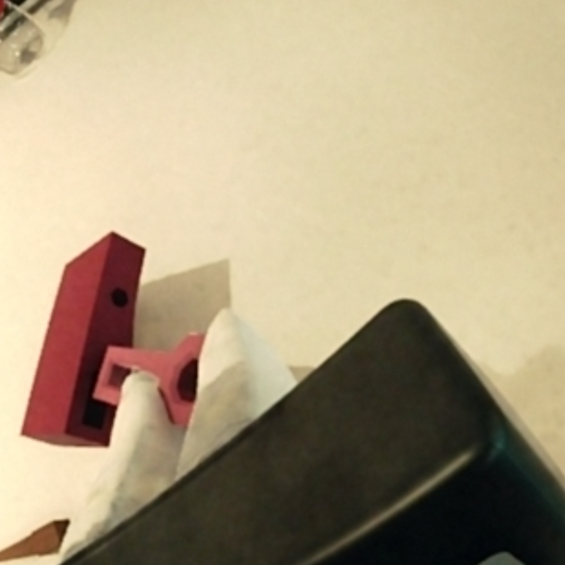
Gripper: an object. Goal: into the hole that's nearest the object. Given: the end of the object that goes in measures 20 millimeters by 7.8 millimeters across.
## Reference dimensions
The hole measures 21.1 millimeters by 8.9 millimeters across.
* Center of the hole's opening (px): (97,400)
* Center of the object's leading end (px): (109,374)
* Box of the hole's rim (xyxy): [81, 370, 112, 430]
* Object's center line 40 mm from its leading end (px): (174,387)
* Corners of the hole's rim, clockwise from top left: (93,370), (112,377), (102,430), (81,424)
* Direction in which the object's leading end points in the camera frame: [-0.61, 0.04, 0.79]
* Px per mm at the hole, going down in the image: 2.7
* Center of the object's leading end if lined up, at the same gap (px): (102,399)
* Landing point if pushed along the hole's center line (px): (104,375)
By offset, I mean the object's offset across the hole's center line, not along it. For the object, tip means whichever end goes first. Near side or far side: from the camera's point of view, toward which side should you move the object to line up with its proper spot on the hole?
Near side
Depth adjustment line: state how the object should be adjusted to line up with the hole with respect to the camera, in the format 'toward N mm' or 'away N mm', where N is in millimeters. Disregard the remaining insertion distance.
toward 5 mm
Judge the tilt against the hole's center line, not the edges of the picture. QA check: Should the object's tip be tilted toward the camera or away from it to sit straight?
The tip should be tilted 3° toward the camera.
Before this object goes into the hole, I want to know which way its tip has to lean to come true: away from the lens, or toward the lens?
Toward the lens
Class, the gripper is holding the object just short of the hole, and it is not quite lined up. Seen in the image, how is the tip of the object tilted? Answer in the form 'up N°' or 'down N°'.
up 13°
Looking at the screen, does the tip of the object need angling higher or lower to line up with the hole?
Lower
